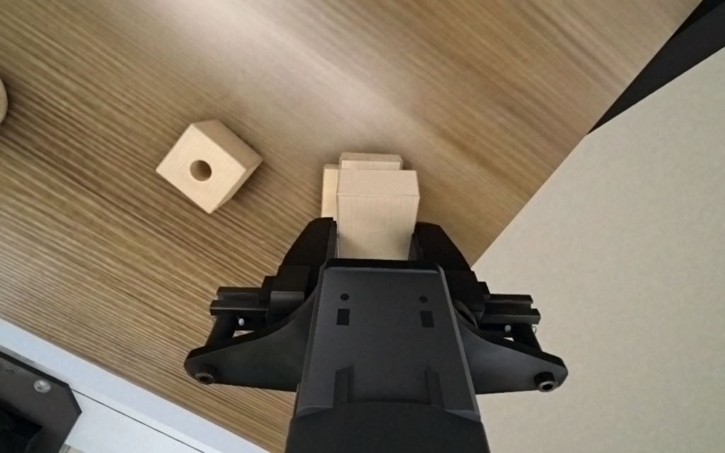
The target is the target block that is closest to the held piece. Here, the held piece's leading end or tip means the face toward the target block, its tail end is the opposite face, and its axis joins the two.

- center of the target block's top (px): [368, 221]
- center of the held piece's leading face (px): [374, 224]
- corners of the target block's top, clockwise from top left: [338, 156], [403, 159], [394, 278], [336, 276]
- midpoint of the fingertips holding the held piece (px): [373, 238]
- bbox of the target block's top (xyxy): [336, 156, 403, 278]
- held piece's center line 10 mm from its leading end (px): [374, 242]
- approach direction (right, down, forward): [0.01, -0.33, 0.94]
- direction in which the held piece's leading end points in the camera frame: [0.01, -0.73, 0.68]
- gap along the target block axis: 20.0 mm
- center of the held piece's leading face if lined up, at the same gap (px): [368, 235]
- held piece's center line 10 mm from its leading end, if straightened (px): [374, 232]
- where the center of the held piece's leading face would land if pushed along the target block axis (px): [373, 210]

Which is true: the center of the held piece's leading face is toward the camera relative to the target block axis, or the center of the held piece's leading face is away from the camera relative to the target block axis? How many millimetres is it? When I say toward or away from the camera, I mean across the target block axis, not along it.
5.2 mm toward

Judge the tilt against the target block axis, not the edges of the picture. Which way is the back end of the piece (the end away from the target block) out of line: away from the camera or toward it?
Away from the camera

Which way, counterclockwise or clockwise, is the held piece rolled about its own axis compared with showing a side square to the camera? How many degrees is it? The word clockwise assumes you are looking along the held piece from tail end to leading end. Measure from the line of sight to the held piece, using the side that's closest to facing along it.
3 degrees clockwise

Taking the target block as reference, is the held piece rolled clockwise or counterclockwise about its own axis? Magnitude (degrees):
1 degree counterclockwise
